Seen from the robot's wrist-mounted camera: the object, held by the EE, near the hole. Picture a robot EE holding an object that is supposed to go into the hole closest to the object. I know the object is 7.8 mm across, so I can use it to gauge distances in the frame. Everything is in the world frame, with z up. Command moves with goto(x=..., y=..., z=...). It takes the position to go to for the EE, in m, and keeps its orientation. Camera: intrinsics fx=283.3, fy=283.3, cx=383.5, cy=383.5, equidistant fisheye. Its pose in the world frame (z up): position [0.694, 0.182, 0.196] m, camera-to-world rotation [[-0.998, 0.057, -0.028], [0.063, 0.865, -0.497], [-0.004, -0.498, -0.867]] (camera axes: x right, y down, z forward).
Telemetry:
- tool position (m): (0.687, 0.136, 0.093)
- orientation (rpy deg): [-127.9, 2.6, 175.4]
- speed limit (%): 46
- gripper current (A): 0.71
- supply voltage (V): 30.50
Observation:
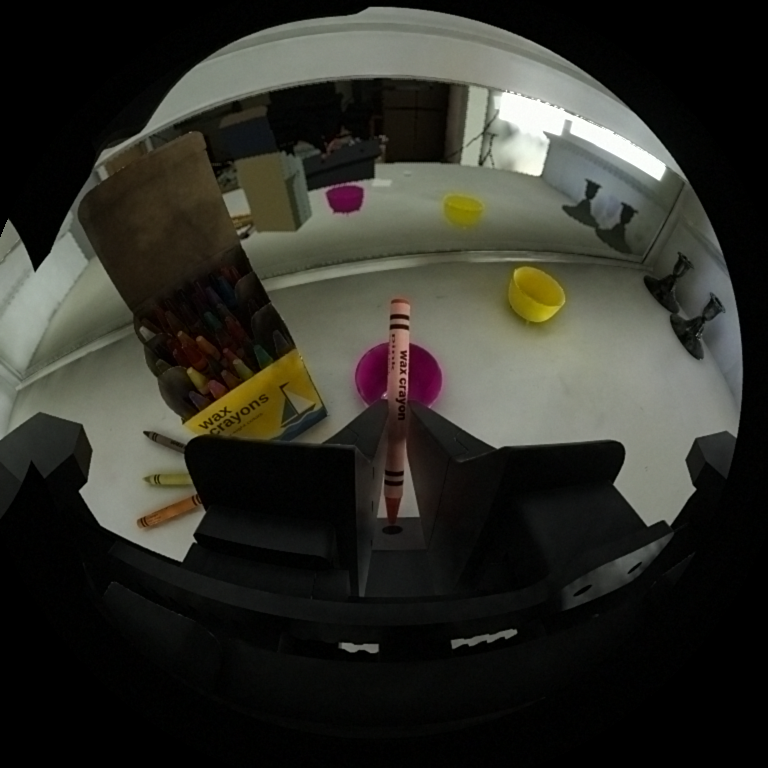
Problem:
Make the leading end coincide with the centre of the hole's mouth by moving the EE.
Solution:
goto(x=0.687, y=0.139, z=0.087)
